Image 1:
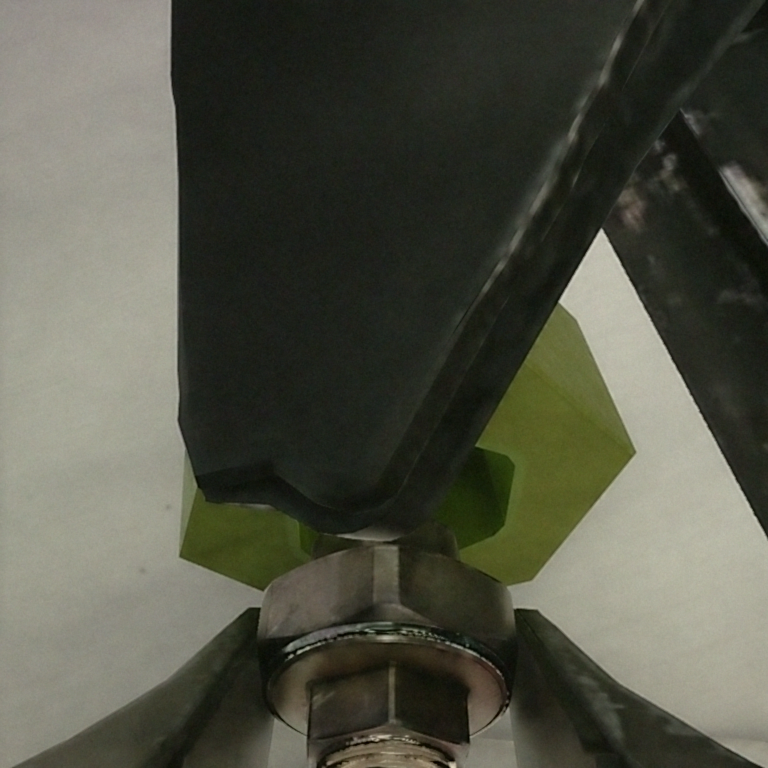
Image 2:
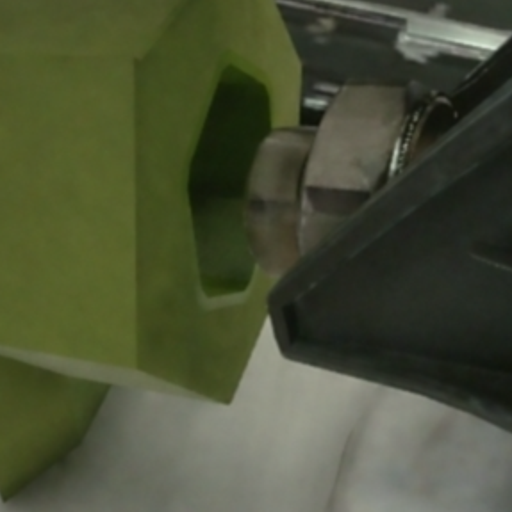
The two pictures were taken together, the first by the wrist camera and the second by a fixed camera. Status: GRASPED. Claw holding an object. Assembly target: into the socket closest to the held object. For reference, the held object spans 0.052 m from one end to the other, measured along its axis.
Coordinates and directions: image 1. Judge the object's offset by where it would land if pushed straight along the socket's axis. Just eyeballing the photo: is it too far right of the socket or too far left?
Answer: It's too far left.
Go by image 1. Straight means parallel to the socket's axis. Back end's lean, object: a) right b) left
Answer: b
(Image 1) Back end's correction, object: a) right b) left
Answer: a
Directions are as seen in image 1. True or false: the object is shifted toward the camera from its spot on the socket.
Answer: True
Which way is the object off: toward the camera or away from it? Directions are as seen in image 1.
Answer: Toward the camera, 1 mm.
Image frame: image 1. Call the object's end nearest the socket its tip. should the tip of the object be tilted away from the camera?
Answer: no
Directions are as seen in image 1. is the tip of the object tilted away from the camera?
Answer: yes
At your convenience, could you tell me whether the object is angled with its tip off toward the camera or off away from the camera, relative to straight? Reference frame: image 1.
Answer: Away
